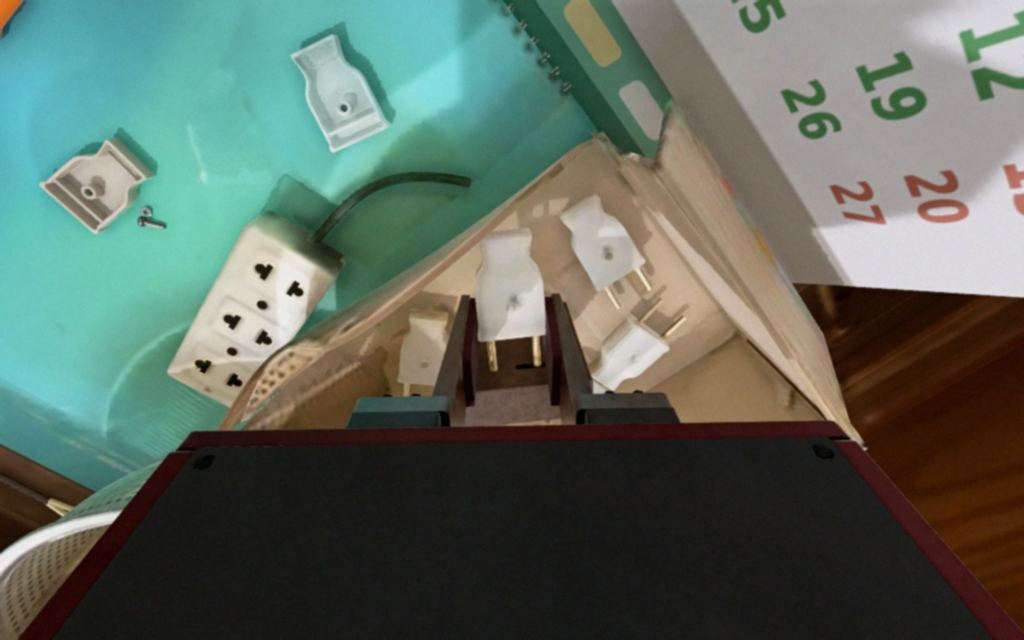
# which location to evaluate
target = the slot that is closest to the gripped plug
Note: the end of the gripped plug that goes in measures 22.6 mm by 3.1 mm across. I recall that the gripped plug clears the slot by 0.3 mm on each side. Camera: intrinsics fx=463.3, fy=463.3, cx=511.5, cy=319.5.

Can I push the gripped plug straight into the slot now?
Not yet. Shift the gripped plug 11 mm right and 3 mm to the far side. Then slide it straight in.
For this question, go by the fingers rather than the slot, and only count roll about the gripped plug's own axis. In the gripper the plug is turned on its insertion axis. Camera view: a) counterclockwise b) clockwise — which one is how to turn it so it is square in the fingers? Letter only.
b
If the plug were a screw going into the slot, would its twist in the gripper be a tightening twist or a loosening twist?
It would be a loosening twist of 3 degrees.
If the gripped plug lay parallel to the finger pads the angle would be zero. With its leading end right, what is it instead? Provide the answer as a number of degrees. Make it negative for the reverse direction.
4
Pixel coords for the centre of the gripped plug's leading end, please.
(515, 367)
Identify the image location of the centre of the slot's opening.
(541, 365)
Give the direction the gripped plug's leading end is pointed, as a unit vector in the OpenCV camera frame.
[0.09, 0.89, 0.45]
